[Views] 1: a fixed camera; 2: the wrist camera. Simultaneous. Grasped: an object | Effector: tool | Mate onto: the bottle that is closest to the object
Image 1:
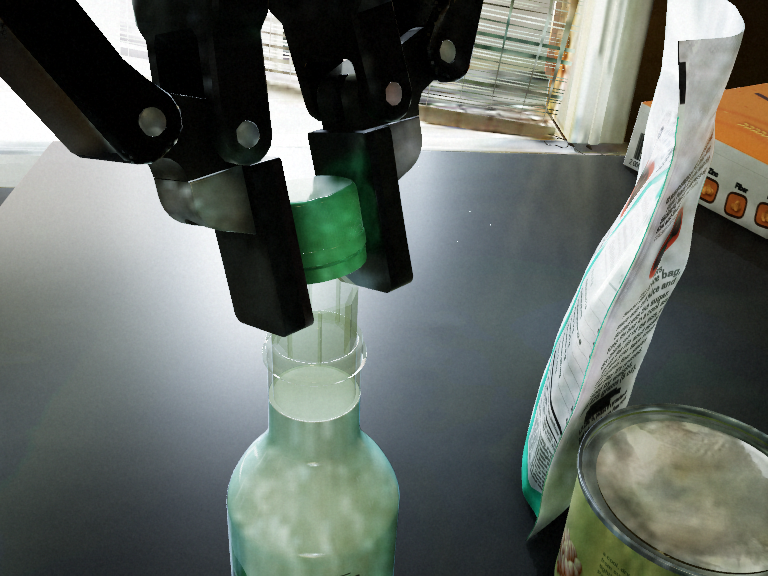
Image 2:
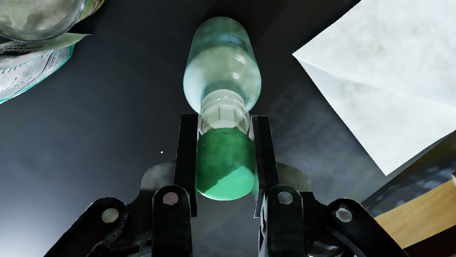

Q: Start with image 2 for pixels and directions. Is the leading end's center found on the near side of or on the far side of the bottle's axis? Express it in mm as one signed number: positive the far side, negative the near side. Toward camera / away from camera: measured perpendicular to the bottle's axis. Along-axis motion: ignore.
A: 0.6
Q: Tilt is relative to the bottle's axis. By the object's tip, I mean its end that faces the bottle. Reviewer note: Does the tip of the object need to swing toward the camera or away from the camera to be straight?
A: The tip needs to swing 14.5° away from the camera.
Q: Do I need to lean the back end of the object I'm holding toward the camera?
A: Yes.
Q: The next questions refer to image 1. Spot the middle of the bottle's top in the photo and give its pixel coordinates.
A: [314, 290]
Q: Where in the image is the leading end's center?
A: [313, 265]
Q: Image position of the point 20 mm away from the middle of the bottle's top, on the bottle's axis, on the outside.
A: [315, 214]
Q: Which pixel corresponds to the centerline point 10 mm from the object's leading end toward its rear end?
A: [306, 224]
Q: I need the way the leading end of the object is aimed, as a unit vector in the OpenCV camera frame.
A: [0.13, 0.92, 0.37]
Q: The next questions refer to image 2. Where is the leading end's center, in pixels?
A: [224, 148]
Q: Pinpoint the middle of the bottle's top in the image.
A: [224, 139]
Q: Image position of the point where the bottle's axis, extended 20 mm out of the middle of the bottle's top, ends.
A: [225, 165]
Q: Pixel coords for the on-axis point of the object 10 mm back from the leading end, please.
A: [224, 166]
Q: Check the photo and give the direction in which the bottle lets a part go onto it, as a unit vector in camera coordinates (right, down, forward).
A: [-0.03, -0.47, 0.88]
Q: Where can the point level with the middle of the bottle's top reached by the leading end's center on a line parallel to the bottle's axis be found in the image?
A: [223, 141]
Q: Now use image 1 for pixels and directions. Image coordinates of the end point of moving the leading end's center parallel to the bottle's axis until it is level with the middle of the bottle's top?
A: [313, 288]
